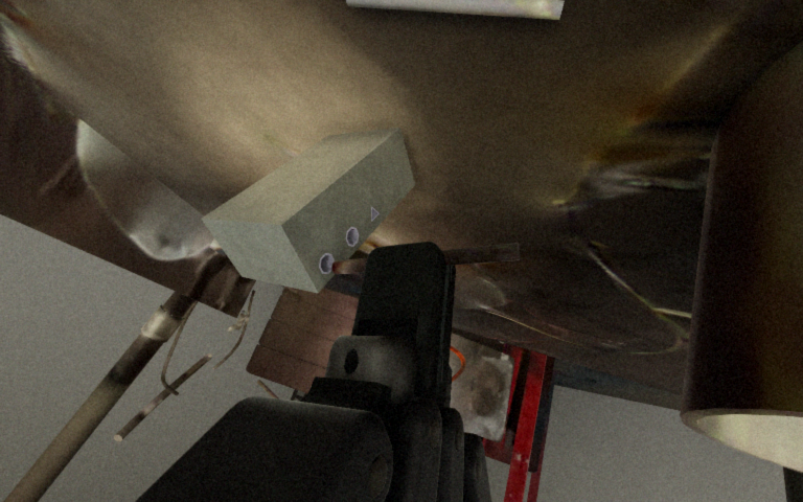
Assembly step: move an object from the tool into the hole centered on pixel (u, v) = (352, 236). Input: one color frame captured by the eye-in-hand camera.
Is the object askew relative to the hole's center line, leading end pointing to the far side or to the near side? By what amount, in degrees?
Near side, 4.2°
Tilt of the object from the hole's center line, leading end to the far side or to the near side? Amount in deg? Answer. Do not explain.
Near side, 4.2°
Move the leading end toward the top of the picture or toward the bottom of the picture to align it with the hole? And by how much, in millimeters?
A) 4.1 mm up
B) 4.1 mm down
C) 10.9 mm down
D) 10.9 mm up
D
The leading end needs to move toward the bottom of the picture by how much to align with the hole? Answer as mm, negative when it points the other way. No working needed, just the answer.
-10.9
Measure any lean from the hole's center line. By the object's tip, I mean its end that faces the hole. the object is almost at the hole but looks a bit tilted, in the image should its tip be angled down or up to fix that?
its tip should be angled up.
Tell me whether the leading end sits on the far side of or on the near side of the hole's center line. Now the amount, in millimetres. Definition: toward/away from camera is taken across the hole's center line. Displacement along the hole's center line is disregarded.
Near side, 12.1 mm
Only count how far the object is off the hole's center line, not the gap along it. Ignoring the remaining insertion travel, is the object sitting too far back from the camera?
No.
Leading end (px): (336, 267)
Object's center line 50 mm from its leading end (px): (495, 253)
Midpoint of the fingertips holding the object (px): (413, 254)
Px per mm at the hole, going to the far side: 1.8
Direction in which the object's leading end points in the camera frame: [-0.89, 0.09, 0.45]
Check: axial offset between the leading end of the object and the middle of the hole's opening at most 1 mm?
No
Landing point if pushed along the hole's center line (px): (324, 265)
